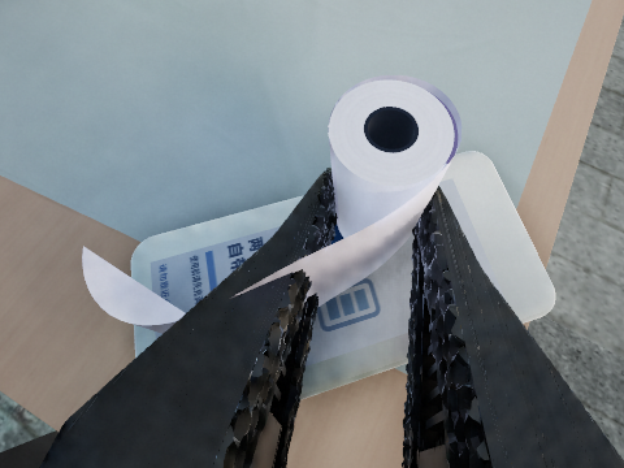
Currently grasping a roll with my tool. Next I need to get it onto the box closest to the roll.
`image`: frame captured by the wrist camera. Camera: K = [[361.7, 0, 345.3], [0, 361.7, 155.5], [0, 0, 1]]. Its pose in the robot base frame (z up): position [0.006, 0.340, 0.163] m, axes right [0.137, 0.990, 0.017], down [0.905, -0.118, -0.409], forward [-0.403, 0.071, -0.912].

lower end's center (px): [319, 264]
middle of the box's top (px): [341, 273]
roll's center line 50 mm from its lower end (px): [302, 213]
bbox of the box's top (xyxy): [128, 146, 565, 453]
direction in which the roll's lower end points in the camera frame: [0.01, 0.47, 0.88]
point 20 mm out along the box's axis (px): [342, 266]
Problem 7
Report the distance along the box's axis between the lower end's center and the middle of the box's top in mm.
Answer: Unclear when looking along the axis: probably 5 to 20 mm. A look from the side would settle it.
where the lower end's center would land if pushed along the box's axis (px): [321, 269]
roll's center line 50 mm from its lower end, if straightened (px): [307, 230]
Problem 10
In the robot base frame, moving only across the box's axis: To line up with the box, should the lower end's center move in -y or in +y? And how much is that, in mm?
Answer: +y, 6.9 mm
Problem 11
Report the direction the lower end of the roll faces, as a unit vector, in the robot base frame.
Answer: [0.07, 0.01, -1.00]
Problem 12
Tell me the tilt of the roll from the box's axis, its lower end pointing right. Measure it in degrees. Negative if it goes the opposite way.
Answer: 1
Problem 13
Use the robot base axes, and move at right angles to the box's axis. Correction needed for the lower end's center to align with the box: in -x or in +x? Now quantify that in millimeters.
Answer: +x, 2.6 mm
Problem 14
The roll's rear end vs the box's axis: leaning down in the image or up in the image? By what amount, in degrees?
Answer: up, 4°
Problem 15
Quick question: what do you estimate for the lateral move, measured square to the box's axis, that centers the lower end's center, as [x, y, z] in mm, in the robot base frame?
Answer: [2.6, 6.9, 0.0]
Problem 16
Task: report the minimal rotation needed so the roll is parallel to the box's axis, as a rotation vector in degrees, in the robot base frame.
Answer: [-1, 4, 0]
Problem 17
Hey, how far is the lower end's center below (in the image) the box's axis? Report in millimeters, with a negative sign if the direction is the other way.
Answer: -1.6
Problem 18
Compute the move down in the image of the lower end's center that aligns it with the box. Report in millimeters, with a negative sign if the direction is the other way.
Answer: 1.6
